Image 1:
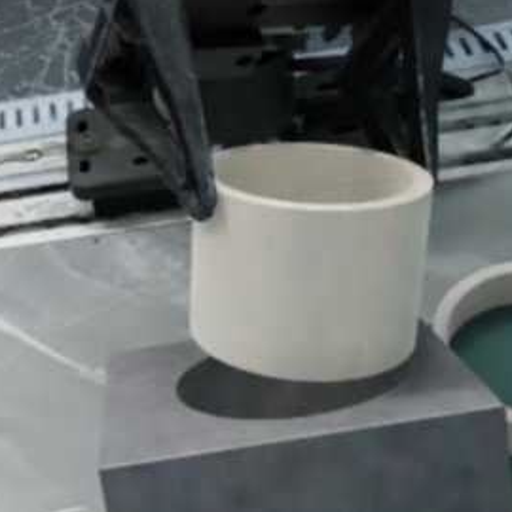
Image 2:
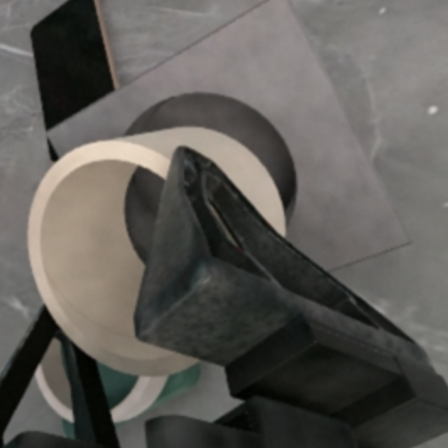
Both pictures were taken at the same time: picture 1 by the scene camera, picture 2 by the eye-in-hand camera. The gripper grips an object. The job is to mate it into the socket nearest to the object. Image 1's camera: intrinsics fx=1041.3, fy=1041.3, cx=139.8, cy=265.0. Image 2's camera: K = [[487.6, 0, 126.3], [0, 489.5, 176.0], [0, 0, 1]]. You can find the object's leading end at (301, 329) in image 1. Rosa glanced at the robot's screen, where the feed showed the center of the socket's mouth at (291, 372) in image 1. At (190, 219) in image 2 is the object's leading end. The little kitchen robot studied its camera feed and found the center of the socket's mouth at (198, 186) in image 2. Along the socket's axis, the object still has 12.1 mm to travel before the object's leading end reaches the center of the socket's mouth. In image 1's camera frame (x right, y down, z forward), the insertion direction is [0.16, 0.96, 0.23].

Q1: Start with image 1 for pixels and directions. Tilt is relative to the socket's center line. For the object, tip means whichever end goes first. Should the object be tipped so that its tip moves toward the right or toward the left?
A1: Its tip should move toward the right.
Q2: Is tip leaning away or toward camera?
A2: away
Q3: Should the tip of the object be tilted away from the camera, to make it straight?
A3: No
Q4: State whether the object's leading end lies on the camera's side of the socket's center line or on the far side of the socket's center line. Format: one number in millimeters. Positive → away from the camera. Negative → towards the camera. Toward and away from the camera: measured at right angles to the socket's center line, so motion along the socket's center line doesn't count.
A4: 10.5
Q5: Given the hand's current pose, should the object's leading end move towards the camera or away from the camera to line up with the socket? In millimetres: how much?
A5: towards, 10.5 mm
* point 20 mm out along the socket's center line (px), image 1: (283, 318)
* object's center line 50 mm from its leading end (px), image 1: (310, 196)
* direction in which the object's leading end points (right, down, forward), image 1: [-0.01, 0.93, 0.37]
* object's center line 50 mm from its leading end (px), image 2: (131, 253)
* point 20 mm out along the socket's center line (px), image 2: (189, 198)
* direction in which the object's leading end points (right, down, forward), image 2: [0.52, -0.16, 0.84]
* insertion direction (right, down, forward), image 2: [0.33, -0.23, 0.92]
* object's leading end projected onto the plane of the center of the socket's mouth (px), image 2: (196, 211)
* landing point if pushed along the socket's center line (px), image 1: (305, 360)
